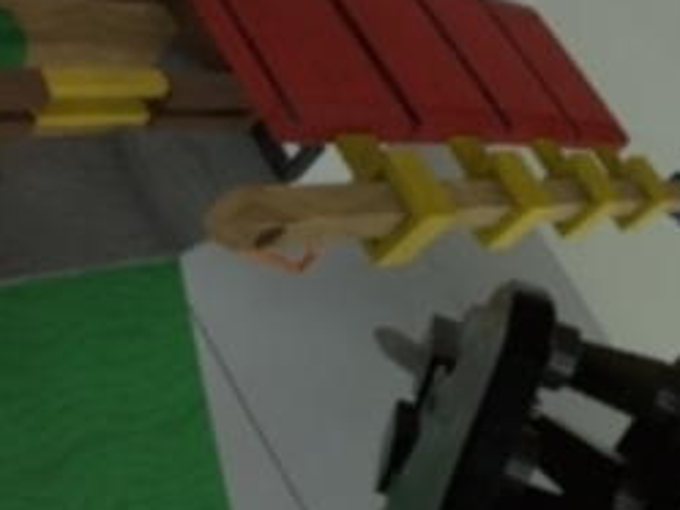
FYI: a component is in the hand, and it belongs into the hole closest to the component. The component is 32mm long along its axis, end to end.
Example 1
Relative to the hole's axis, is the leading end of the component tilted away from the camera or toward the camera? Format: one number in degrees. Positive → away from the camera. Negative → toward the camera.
19
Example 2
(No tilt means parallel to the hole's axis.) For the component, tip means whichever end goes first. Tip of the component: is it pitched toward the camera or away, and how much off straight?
Away, 19°
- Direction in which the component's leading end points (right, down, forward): [-0.72, -0.54, 0.43]
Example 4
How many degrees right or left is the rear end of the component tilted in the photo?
19° right.
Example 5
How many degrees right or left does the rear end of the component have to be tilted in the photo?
19° left.
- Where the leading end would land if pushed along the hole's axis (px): (304, 212)
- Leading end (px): (376, 331)
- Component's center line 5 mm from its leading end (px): (396, 345)
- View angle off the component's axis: 60 degrees
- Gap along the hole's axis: 26.8 mm
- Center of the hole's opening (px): (269, 236)
